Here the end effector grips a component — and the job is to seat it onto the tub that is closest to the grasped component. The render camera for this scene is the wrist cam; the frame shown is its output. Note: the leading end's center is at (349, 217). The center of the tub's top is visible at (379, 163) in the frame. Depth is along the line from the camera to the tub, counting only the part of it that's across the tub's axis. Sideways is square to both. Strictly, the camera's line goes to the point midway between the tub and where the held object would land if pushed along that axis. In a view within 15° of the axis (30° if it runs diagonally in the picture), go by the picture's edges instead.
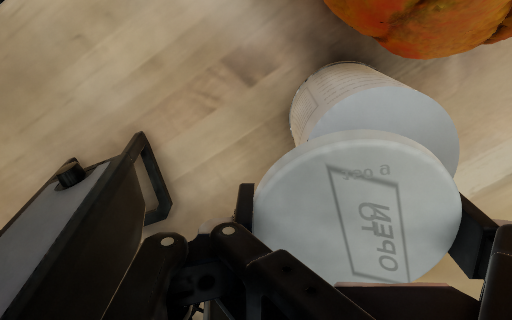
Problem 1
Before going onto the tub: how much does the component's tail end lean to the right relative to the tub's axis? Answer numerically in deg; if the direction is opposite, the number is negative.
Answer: -5

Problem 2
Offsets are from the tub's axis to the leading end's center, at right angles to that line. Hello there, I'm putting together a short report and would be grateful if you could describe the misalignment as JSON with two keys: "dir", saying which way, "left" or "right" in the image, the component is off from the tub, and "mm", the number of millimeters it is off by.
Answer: {"dir": "left", "mm": 22.8}

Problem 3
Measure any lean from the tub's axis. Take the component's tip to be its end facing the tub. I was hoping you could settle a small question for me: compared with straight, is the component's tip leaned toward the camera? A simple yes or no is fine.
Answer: Yes

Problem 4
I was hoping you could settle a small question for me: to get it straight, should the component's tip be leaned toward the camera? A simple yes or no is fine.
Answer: No

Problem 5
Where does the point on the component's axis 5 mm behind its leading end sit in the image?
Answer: (351, 225)

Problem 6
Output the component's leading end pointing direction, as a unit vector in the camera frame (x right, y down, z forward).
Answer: [0.03, -0.51, 0.86]

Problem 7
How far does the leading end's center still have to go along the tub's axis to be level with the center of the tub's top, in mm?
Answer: 32.8 mm

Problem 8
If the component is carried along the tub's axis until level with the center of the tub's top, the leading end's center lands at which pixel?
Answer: (334, 182)

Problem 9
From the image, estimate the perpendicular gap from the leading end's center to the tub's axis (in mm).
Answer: 22.9 mm
